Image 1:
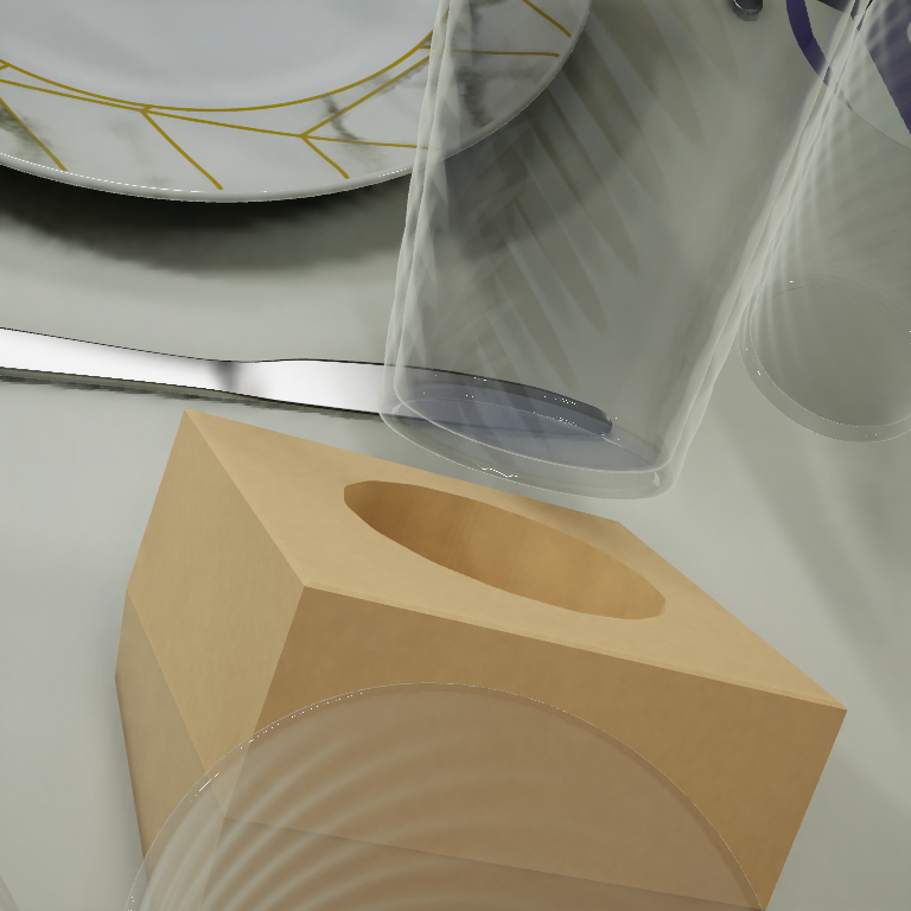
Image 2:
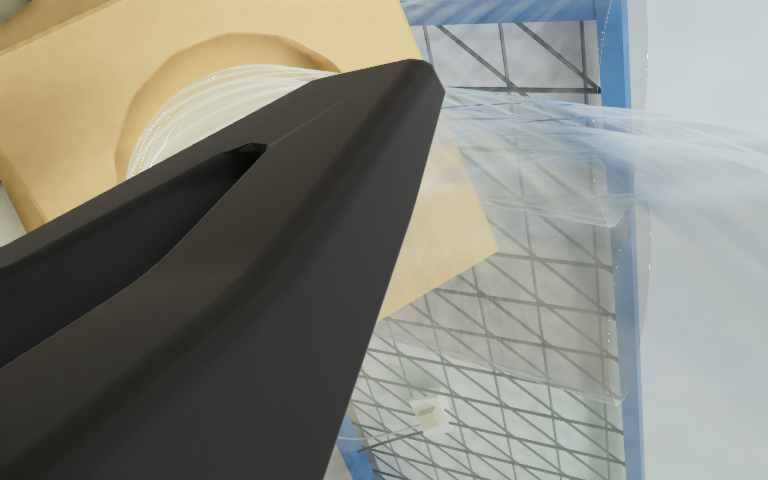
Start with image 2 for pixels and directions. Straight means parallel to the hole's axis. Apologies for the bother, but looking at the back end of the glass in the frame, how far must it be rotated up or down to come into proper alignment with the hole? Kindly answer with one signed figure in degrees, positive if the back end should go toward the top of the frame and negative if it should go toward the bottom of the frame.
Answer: +4.7°
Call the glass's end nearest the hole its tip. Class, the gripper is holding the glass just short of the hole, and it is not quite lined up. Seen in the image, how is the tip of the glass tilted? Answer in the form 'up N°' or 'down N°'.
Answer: up 4.7°
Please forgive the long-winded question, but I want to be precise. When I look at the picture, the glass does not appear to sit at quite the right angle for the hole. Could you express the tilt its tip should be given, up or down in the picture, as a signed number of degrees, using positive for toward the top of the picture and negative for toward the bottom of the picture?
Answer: -4.7°
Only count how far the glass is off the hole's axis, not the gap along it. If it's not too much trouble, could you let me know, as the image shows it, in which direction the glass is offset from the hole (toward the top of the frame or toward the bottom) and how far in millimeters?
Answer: Toward the bottom of the frame, 3 mm
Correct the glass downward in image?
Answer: No
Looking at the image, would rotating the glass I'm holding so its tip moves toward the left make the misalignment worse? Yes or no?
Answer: Yes
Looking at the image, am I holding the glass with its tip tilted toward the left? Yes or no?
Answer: Yes
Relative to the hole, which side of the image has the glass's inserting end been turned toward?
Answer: Left
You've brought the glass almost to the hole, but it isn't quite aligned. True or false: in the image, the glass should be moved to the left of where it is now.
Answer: False
